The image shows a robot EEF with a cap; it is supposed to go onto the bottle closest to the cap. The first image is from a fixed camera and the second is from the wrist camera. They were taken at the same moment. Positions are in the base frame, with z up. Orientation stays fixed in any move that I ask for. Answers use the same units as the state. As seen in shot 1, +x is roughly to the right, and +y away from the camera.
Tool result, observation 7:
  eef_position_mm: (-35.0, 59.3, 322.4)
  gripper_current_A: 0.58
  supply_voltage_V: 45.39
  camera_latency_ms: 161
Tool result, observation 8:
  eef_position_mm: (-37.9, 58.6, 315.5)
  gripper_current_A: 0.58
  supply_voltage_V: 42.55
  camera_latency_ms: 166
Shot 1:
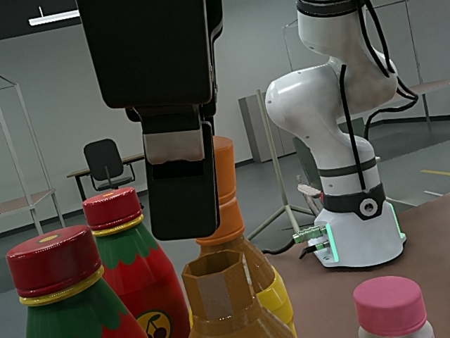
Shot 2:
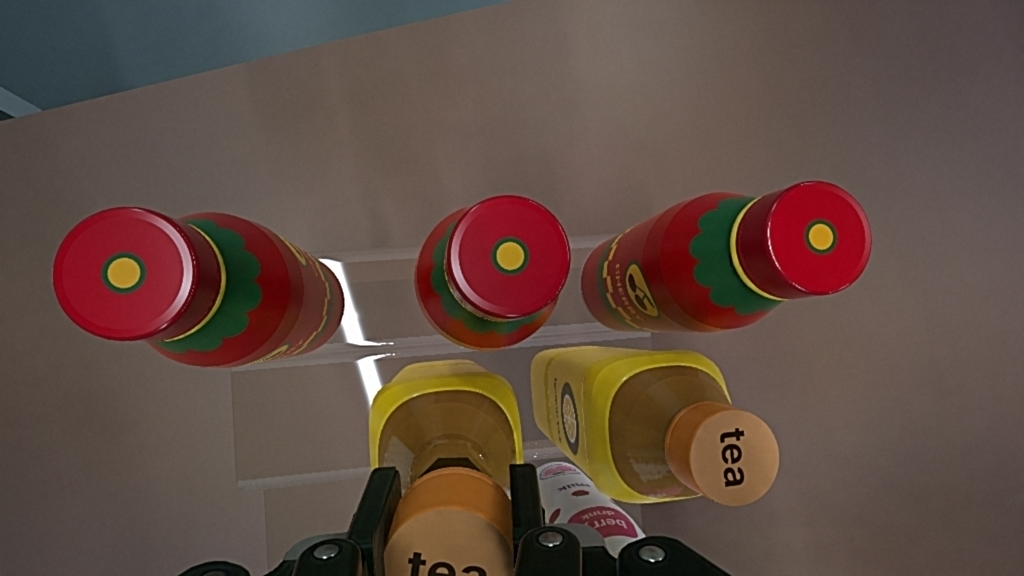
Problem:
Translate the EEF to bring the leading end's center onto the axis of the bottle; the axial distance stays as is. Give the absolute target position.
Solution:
(-38.1, 58.4, 315.5)
